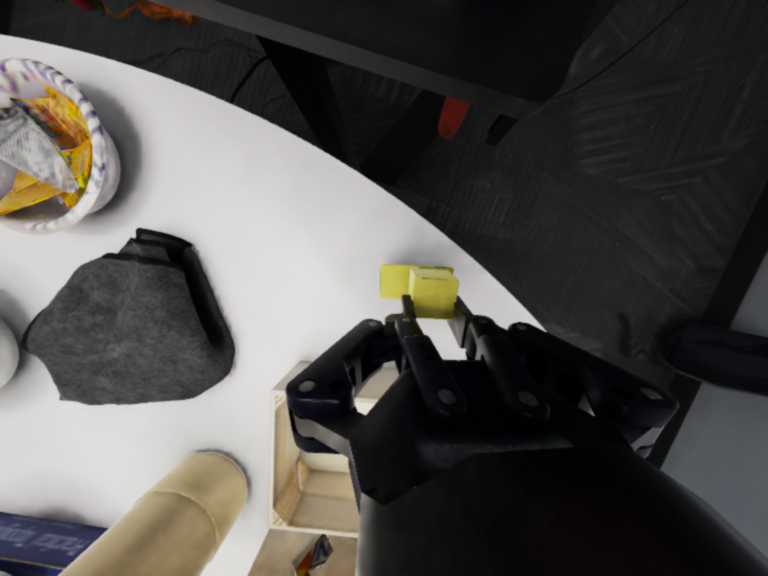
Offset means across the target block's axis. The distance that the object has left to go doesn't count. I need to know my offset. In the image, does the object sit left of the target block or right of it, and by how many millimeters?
Right of it, 9 mm

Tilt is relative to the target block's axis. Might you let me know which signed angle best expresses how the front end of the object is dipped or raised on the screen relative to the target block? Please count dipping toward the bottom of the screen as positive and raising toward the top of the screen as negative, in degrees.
-13°

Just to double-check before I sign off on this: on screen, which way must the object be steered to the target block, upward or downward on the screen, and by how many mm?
Upward, 3 mm

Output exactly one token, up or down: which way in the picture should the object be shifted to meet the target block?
up

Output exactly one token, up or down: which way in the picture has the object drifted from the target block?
down
